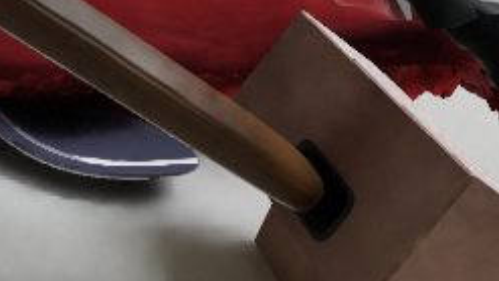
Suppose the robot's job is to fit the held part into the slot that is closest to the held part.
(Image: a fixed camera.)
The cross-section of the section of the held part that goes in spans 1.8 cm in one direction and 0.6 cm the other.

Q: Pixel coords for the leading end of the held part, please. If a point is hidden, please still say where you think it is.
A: x=312, y=189
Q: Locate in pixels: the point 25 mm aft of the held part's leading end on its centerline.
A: x=214, y=123
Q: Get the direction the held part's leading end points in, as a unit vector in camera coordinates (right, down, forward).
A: [0.66, 0.51, 0.55]
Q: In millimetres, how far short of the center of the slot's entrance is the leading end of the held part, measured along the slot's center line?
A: 0.0 mm
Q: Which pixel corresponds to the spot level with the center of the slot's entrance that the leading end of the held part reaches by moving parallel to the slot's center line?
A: x=312, y=189
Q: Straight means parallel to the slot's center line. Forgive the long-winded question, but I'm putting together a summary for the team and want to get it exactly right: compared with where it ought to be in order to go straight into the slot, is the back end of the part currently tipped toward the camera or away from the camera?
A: Toward
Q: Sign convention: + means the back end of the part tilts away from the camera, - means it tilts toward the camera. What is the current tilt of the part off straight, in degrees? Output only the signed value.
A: -5
